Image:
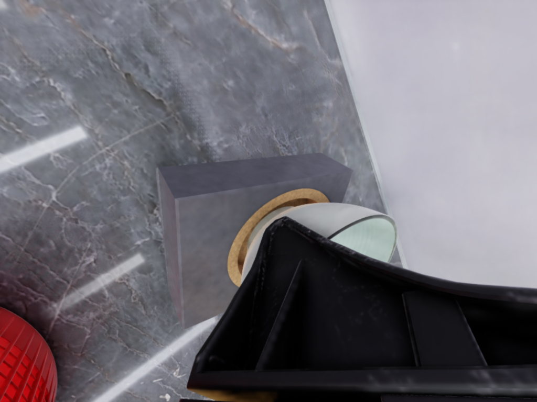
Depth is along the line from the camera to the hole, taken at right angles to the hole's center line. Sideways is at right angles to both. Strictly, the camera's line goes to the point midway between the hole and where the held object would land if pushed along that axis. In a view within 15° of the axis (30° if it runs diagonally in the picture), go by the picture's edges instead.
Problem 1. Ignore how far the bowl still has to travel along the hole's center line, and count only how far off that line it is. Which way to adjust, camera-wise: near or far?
Far.
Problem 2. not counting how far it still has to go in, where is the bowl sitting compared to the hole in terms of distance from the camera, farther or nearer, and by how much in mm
nearer, 17 mm
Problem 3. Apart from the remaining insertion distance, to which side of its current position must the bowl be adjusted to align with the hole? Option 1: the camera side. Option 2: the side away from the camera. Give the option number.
2
